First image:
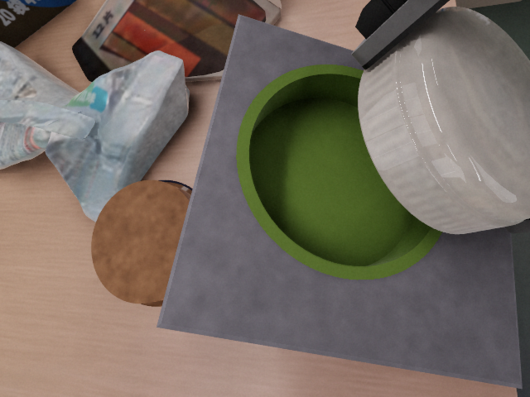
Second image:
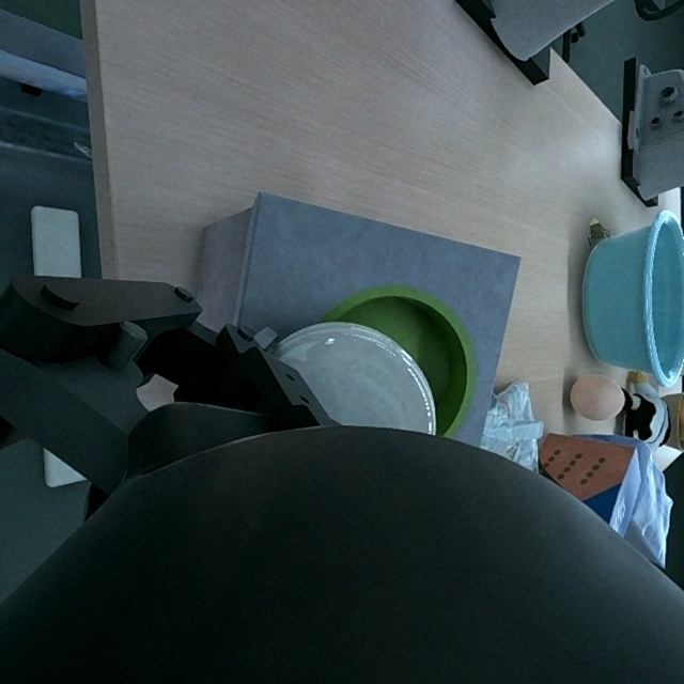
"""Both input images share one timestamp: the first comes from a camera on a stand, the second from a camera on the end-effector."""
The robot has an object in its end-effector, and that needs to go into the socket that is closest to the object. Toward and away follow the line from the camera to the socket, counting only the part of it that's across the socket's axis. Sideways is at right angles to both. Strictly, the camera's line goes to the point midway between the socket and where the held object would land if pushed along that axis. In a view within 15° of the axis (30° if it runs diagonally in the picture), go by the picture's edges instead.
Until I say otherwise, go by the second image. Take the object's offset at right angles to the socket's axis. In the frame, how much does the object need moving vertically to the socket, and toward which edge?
7 mm, toward the top edge

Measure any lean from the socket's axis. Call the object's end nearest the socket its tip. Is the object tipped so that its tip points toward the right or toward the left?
Its tip points toward the right.

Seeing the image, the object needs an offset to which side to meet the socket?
The right

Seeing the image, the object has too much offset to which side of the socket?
The left

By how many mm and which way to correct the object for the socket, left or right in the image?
27 mm right
